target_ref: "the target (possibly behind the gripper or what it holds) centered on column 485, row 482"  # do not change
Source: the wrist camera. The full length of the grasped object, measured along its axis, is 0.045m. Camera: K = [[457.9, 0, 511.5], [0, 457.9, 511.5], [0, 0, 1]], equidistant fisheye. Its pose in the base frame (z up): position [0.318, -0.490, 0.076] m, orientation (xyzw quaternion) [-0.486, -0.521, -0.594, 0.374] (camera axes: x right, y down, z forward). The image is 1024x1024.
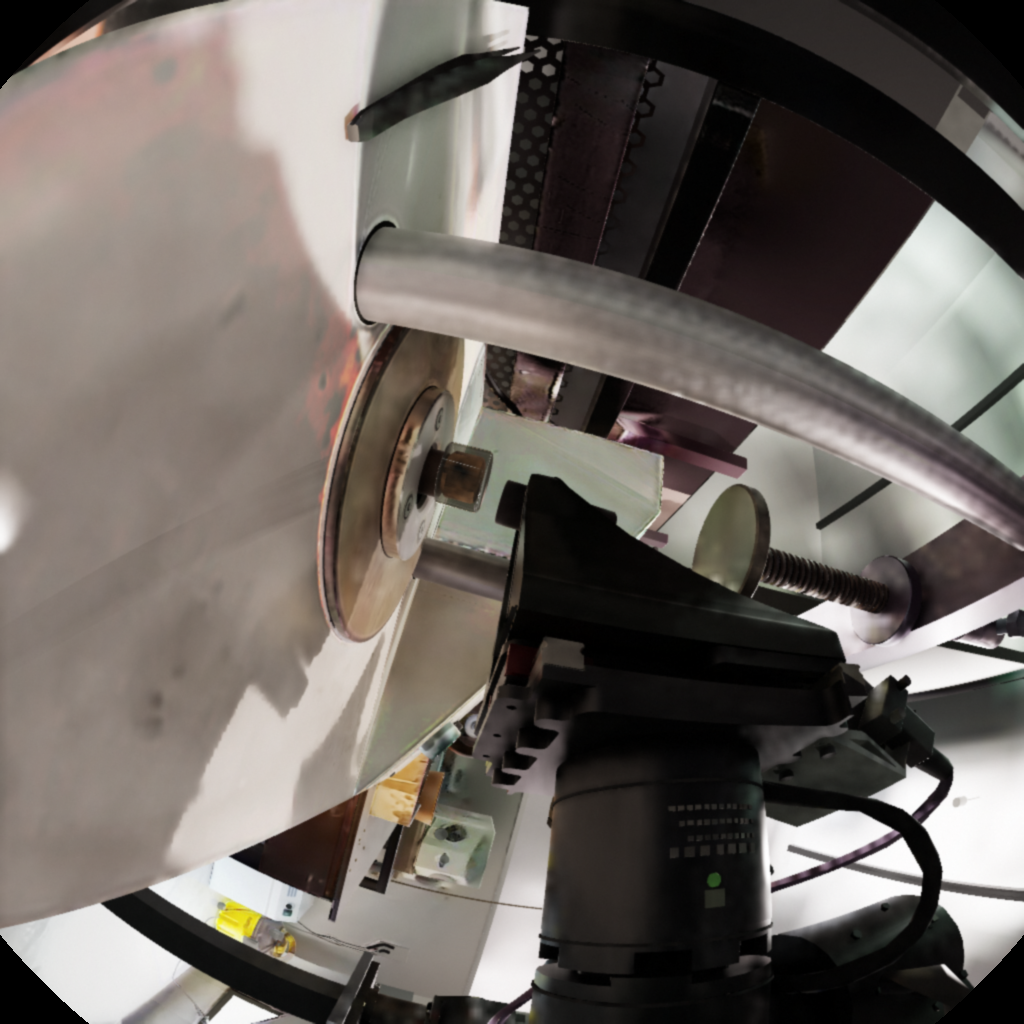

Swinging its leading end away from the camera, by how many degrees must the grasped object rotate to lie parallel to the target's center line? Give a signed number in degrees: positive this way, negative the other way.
-1

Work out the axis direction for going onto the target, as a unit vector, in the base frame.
[0.00, 0.00, -1.00]

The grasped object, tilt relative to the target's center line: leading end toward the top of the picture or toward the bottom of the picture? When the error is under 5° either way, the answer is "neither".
neither

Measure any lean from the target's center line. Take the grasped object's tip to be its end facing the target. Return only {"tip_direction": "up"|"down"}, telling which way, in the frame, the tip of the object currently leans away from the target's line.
{"tip_direction": "up"}

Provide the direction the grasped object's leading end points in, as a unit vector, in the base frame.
[-0.03, 0.03, -1.00]

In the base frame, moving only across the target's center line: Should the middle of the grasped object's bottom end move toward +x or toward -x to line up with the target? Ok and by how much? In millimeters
-x, 6 mm

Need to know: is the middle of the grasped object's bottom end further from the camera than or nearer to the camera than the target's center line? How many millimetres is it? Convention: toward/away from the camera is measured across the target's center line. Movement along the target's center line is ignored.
Unclear from this view: somewhere between 11 mm nearer and 7 mm further. I'd look again from closer, or from another side.

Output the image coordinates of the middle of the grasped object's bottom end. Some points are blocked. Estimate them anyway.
(500, 501)

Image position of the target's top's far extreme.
(488, 484)

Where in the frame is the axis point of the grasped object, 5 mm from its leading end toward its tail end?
(513, 505)

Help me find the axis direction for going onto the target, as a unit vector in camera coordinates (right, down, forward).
[-0.97, -0.26, 0.01]

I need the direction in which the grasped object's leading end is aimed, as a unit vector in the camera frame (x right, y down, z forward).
[-0.96, -0.29, 0.04]

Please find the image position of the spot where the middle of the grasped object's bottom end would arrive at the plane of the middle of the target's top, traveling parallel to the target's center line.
(483, 496)

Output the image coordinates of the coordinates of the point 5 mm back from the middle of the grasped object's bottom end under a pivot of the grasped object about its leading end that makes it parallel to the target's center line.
(513, 504)

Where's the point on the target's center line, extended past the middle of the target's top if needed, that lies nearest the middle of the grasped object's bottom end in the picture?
(504, 487)
